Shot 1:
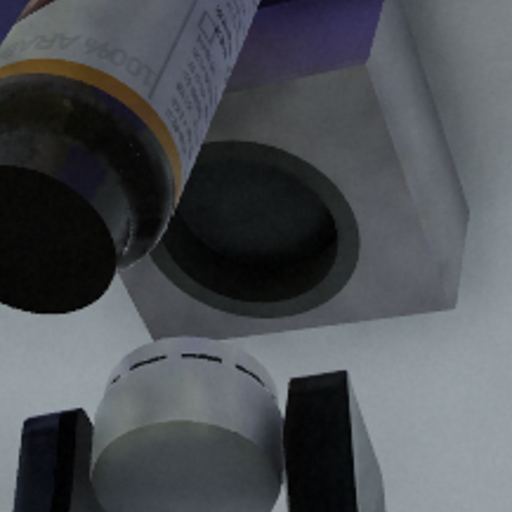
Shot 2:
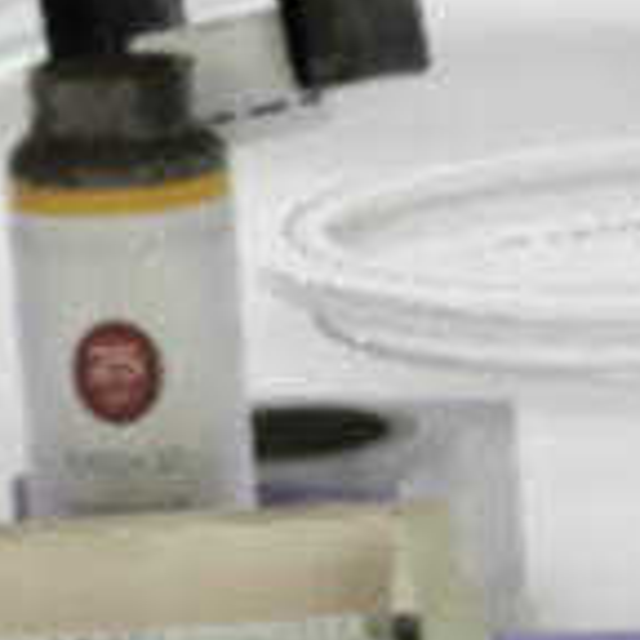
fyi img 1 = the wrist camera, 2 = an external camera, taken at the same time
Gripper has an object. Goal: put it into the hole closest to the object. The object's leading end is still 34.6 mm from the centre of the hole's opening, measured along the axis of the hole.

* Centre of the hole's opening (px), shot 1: [247, 234]
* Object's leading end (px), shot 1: [191, 399]
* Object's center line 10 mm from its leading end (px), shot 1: [187, 463]
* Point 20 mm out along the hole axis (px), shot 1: [215, 331]
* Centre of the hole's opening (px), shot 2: [282, 433]
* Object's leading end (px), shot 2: [245, 139]
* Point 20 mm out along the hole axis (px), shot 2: [271, 262]
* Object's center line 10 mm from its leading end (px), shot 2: [227, 52]
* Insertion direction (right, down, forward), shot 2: [0.06, 0.97, 0.23]
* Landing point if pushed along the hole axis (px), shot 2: [264, 437]
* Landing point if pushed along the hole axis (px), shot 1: [250, 220]
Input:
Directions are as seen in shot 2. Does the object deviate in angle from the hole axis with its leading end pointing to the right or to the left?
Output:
Right
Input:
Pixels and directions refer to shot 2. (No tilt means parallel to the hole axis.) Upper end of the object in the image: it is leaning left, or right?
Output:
left
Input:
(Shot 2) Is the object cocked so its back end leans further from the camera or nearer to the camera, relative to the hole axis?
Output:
Further
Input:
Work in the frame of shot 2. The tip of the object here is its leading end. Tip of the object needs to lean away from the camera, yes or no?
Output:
Yes
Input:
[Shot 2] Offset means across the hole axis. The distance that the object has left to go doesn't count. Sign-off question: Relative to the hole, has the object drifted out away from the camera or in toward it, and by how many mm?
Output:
In toward the camera, 2 mm
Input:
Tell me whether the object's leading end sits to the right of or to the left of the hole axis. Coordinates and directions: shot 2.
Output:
Left
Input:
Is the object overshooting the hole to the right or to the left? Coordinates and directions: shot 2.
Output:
left
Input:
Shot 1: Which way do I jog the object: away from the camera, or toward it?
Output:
away
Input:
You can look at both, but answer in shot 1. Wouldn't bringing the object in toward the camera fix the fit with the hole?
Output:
No
